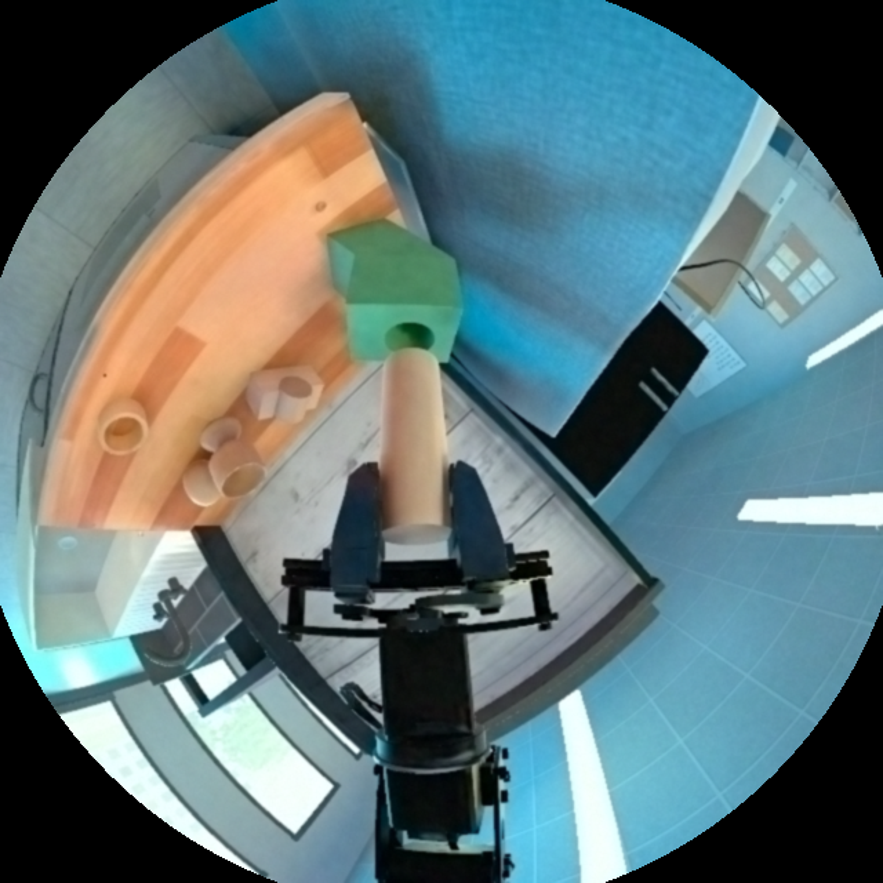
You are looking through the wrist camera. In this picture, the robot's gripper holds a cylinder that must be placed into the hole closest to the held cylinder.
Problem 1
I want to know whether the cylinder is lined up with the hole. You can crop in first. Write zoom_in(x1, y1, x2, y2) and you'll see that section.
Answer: zoom_in(240, 240, 600, 600)
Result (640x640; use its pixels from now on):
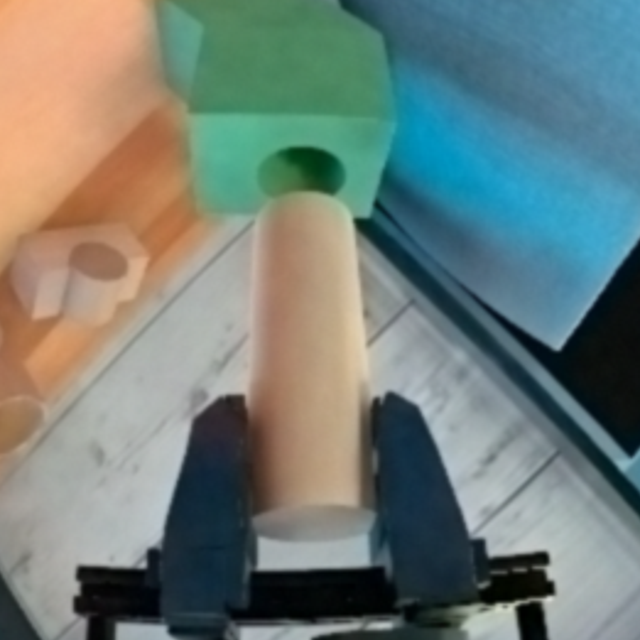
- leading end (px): [304, 227]
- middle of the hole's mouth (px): [301, 177]
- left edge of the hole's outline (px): [256, 178]
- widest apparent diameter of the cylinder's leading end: 98 px
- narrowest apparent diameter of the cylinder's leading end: 70 px
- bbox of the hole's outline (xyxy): [256, 146, 346, 204]
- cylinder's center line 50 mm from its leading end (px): [308, 371]
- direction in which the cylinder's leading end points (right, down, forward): [-0.08, -0.84, 0.54]
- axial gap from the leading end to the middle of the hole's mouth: 27.3 mm
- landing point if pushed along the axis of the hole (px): [302, 160]
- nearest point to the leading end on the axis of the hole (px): [302, 243]
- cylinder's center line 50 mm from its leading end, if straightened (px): [308, 385]

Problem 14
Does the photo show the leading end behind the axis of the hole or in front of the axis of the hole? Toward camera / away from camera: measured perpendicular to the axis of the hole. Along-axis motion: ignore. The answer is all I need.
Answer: in front

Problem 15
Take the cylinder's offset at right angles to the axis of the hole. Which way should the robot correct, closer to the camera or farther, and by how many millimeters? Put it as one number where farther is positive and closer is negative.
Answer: +8.2 mm

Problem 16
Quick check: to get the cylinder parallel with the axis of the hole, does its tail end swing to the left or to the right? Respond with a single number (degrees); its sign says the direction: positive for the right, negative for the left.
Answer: 0.0

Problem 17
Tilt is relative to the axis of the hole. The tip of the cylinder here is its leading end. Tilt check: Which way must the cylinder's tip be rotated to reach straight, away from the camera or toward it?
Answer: The tip must be rotated 9.4° toward the camera.
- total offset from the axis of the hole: 8.2 mm
